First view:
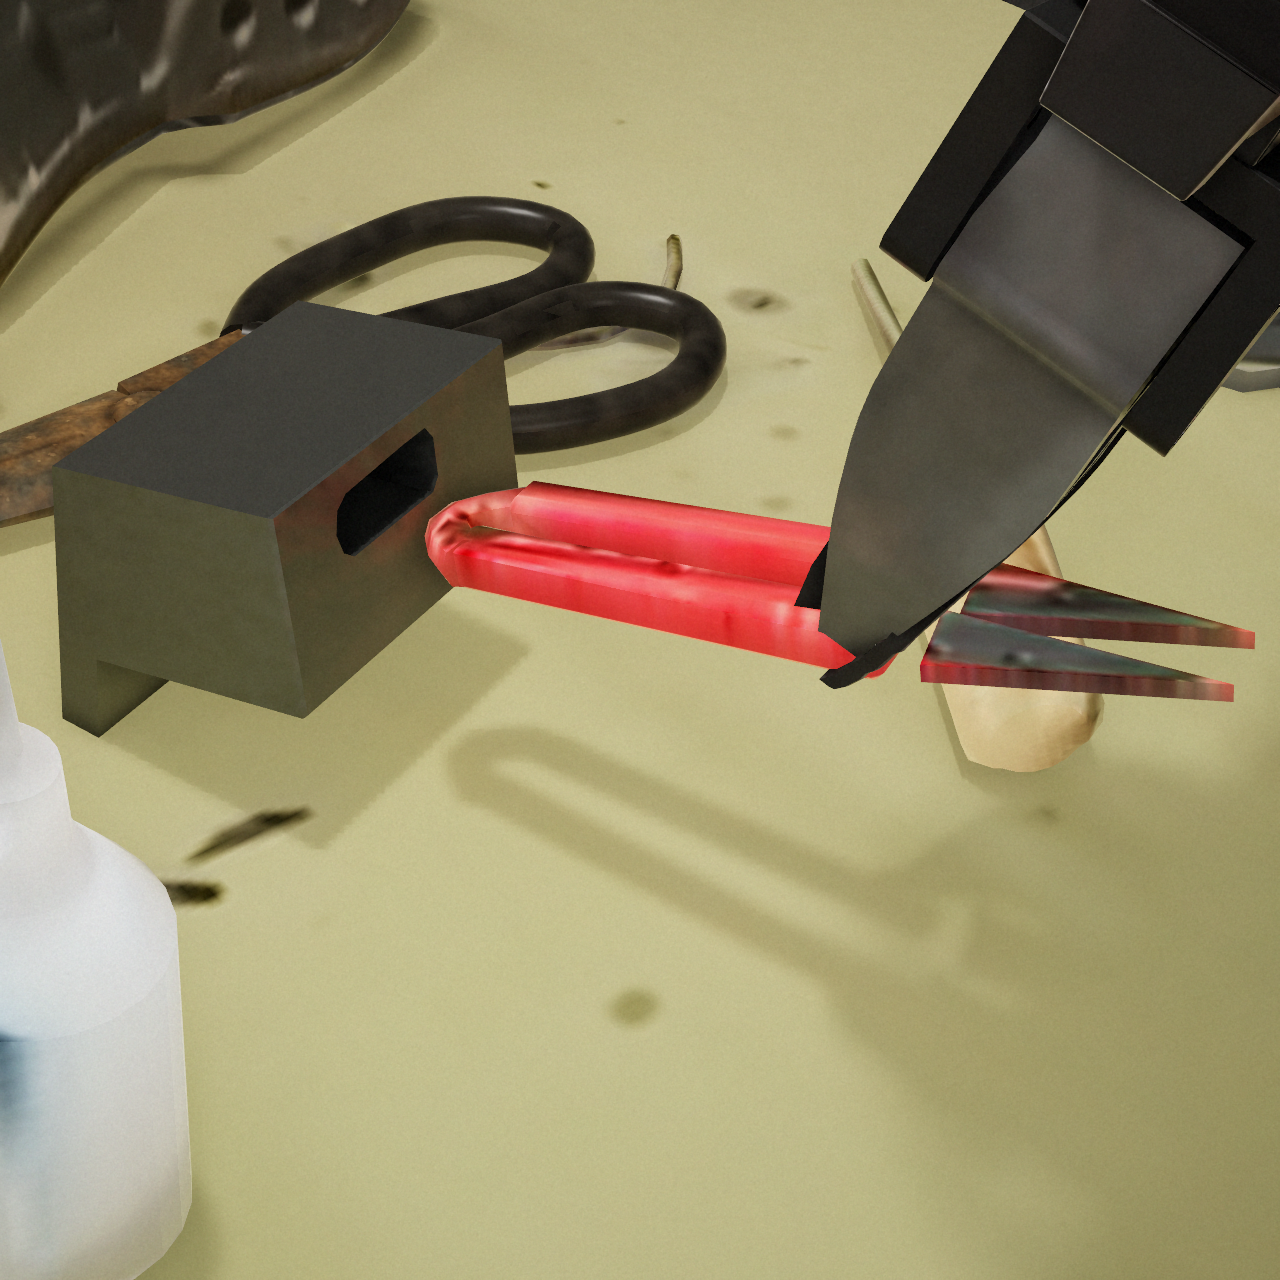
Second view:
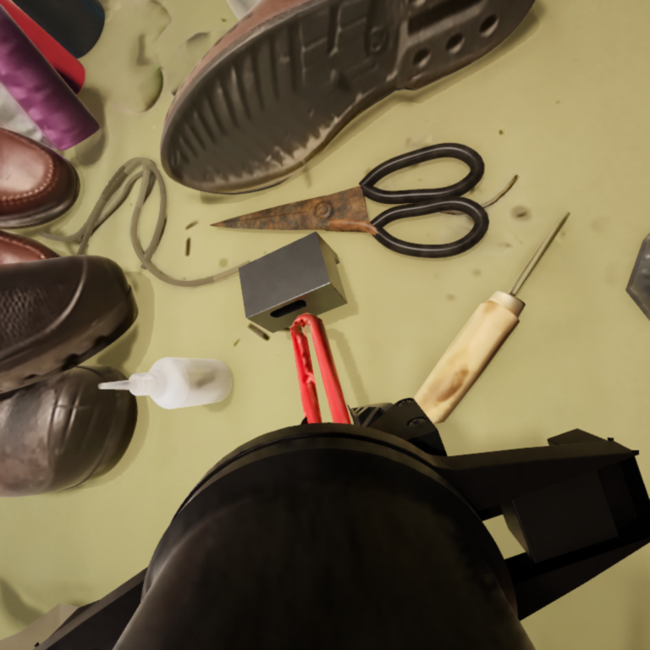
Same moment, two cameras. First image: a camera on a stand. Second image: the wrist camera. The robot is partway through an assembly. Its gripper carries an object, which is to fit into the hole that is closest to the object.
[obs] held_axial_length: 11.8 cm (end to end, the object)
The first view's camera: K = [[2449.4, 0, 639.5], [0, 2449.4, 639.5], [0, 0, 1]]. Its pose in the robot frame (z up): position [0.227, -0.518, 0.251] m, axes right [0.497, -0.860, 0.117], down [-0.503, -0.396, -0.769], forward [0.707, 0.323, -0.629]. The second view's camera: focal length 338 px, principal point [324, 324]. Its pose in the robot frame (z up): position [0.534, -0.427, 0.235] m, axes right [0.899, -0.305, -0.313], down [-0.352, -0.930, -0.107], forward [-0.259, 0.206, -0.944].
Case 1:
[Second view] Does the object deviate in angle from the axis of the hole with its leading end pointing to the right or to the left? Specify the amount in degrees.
Right, 1°

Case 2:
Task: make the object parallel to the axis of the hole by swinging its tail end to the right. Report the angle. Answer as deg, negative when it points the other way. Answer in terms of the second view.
1

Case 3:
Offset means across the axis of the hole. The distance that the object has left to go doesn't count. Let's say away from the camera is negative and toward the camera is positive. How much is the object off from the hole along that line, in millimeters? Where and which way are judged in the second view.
-5.2 mm

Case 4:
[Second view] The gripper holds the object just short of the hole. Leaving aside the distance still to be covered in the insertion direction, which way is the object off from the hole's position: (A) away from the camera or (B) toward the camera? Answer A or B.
A

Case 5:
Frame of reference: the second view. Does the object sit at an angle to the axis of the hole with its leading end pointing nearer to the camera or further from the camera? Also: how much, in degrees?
Further, 3°

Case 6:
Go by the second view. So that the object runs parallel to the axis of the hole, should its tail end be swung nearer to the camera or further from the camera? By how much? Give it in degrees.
Further, 3°
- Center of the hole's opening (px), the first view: [387, 493]
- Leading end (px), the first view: [436, 526]
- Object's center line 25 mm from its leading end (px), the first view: [583, 554]
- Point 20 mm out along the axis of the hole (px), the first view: [506, 521]
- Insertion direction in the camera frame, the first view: [-0.86, -0.22, 0.45]
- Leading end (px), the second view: [303, 314]
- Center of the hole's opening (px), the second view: [288, 309]
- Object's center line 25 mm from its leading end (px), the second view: [310, 350]
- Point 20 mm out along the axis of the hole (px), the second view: [294, 338]
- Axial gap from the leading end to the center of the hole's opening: 0.32 cm
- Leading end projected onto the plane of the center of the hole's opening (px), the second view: [302, 310]
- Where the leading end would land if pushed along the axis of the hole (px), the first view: [418, 522]
